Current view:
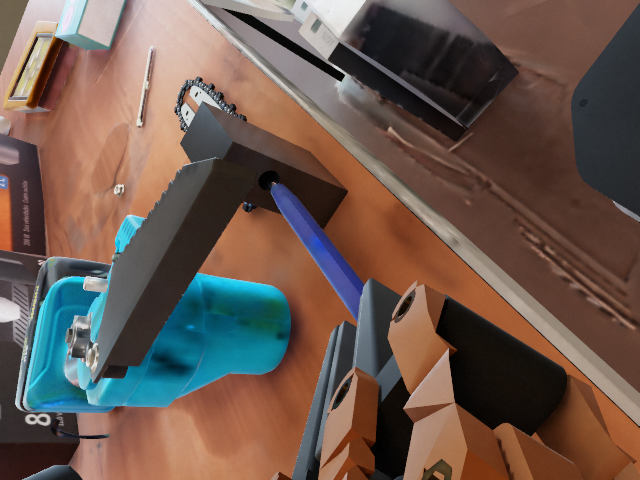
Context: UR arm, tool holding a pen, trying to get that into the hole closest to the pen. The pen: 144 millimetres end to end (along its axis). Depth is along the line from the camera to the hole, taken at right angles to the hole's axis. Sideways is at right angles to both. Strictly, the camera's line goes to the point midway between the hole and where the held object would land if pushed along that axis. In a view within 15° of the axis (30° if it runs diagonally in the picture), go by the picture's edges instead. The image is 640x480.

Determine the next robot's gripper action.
Tilt the pen's rear end 5.7° farther from the camera, pivoting on its leading end. Then guide it straight in.
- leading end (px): [272, 183]
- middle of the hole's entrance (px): [269, 180]
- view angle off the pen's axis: 31.6°
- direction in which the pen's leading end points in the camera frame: [-0.40, -0.50, 0.77]
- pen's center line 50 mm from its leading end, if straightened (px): [320, 244]
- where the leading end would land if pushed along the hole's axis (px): [269, 179]
